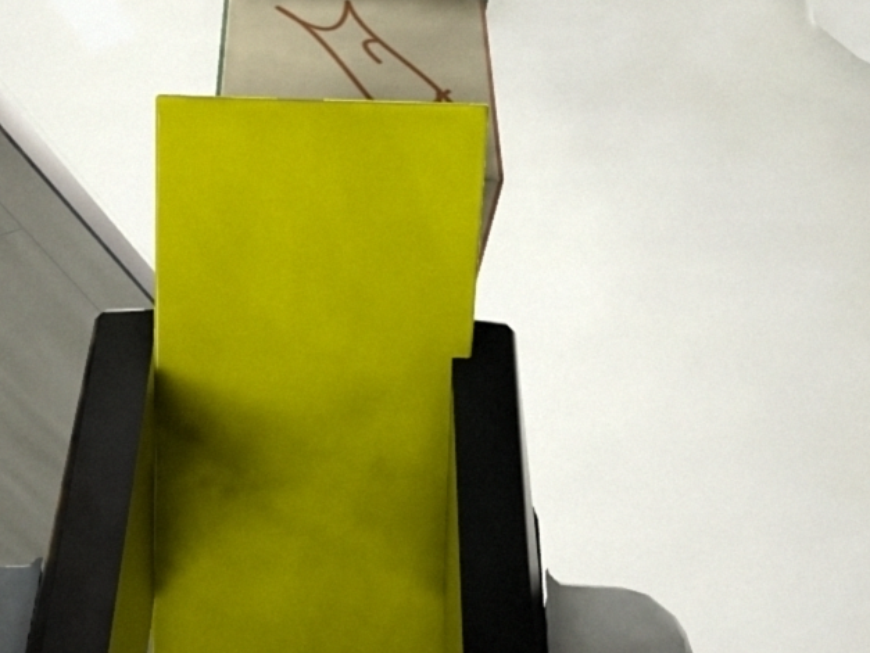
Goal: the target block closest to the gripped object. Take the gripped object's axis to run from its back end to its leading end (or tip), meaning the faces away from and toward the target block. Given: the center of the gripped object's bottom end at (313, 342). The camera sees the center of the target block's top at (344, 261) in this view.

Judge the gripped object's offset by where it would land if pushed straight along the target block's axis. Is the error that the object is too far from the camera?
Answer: No
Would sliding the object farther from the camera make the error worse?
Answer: No
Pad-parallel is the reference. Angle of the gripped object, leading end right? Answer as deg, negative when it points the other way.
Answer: -1
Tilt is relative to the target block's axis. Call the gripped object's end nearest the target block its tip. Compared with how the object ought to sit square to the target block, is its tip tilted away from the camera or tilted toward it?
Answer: Away from the camera
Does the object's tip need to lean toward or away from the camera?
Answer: It needs to lean toward the camera.
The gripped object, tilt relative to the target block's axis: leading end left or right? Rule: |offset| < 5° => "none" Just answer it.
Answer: none
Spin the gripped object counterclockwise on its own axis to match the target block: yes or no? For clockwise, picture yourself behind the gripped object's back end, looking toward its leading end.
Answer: No
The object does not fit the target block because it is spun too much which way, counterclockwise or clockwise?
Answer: counterclockwise
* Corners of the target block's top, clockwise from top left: (206, 159), (508, 178), (461, 348), (201, 334)
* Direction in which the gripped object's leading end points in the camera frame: [0.01, -0.61, 0.79]
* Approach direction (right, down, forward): [0.00, -0.74, 0.68]
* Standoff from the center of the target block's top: 12.6 mm
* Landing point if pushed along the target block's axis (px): (315, 248)
